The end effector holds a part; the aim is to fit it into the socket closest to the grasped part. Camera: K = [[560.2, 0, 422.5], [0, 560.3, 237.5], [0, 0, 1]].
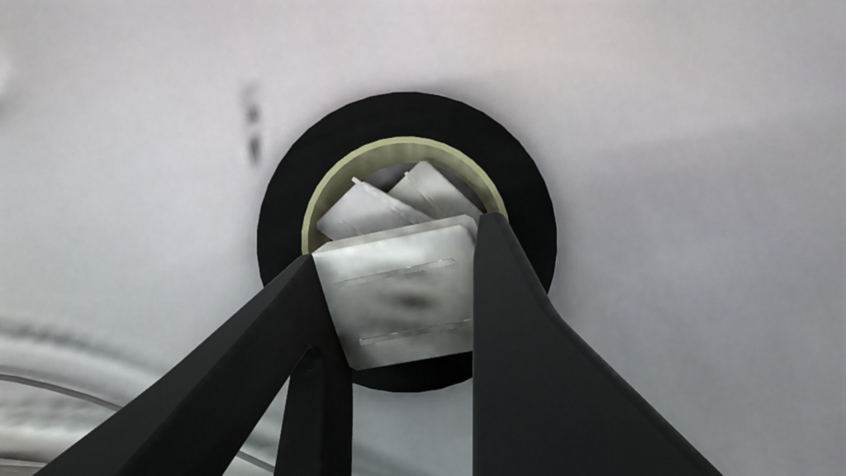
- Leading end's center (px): (419, 282)
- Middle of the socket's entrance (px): (405, 240)
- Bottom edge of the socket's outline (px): (405, 340)
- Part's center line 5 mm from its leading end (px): (414, 291)
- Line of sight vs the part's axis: 21°
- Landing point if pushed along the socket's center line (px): (422, 280)
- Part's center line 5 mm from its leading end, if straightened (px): (418, 283)
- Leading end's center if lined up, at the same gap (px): (400, 237)

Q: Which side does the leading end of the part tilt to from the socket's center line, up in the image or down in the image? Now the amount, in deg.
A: Up, 17°

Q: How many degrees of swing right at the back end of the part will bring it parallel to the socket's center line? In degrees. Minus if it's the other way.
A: 8

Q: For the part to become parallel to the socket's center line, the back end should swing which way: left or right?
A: Right

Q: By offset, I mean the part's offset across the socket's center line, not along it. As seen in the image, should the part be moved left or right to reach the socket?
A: Left

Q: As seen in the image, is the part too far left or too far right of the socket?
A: Too far right

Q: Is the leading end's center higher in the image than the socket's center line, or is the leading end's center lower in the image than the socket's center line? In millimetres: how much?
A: Lower, 8 mm

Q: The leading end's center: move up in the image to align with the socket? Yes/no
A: Yes
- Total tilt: 19°
